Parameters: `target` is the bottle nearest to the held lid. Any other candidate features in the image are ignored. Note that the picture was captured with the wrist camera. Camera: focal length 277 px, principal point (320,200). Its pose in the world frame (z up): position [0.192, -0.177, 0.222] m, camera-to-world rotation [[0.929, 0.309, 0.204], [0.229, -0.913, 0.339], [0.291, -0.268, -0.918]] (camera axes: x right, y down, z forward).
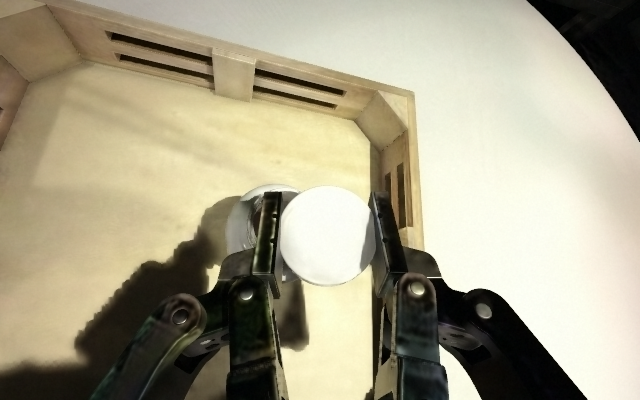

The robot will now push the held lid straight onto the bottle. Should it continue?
No. Swing the held lid's back end 16° right and 2° down in the image, pivoting on its leading end. Shift the held lid 14.5 mm left and 8.5 mm up in the image. Then guide it straight on.

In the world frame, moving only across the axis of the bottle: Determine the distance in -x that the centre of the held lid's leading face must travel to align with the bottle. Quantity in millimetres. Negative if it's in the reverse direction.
16.1

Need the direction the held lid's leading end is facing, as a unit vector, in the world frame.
[0.27, 0.02, -0.96]

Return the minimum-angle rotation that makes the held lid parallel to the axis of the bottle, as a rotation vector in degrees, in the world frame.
[-1, 16, 0]

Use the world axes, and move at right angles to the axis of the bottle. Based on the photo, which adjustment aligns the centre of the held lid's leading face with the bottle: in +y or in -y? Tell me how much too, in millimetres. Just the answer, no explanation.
4.8 mm +y
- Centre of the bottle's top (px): (287,222)
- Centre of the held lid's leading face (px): (326,237)
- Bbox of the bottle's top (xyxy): [249, 187, 323, 260]
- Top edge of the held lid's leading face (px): (326,193)
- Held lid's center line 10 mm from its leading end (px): (327,232)
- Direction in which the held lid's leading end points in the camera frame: [-0.02, 0.32, 0.95]
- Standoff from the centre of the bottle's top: 14.2 mm
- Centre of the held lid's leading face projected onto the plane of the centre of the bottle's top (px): (317,242)
